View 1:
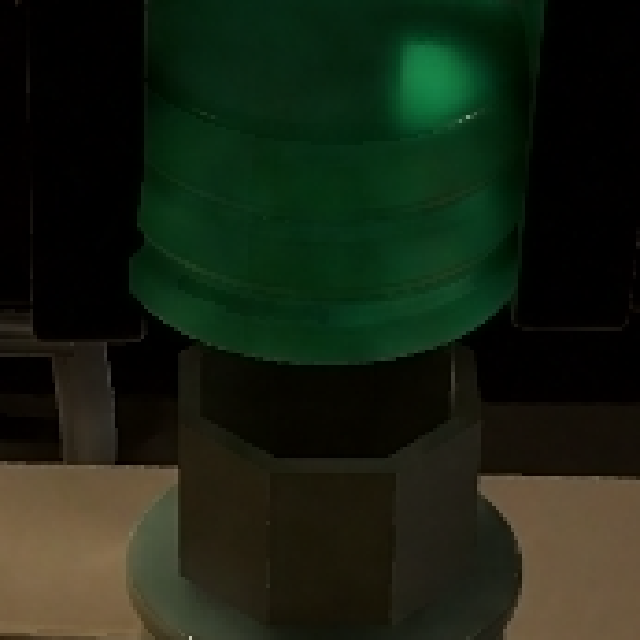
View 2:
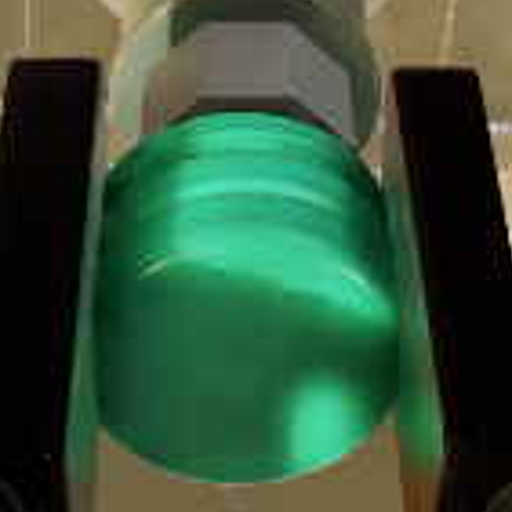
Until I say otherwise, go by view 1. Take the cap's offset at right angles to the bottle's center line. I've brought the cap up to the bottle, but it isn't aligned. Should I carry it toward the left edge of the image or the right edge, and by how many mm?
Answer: The right edge, 0.8 mm
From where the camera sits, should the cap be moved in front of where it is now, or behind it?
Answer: in front
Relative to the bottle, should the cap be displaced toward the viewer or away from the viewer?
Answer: Toward the viewer
